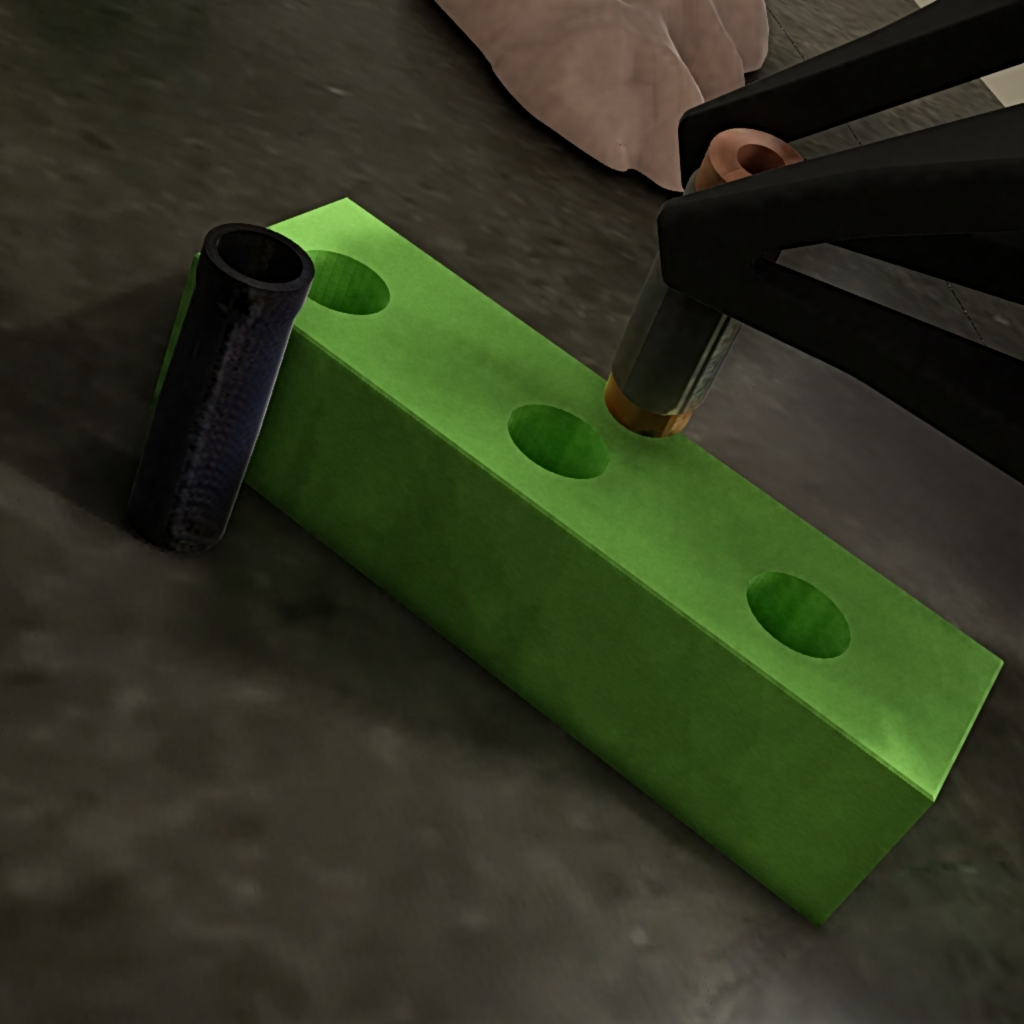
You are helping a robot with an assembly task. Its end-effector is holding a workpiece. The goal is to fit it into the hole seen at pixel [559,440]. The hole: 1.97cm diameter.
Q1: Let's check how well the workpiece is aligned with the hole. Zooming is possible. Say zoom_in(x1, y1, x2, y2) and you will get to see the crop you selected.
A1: zoom_in(470, 250, 890, 670)
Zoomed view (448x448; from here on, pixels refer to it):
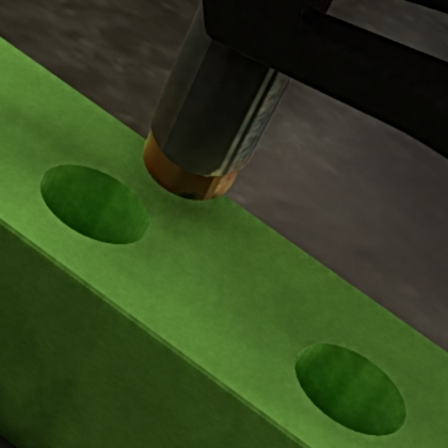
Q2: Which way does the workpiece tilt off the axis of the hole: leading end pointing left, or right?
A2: right
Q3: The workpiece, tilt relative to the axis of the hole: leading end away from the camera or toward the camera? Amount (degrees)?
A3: away, 15°
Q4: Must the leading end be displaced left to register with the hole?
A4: yes
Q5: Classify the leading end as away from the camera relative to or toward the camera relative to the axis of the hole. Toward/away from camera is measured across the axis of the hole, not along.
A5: away
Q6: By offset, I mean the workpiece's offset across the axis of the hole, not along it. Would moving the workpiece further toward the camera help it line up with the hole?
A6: Yes
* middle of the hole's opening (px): (95, 203)
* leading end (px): (188, 164)
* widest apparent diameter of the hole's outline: 118 px
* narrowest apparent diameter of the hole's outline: 65 px
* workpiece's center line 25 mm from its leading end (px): (235, 64)
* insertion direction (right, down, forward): [-0.37, 0.71, 0.60]
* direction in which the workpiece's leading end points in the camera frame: [-0.23, 0.58, 0.78]
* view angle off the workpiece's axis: 45°
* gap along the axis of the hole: 6.0 mm
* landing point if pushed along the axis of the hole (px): (173, 190)
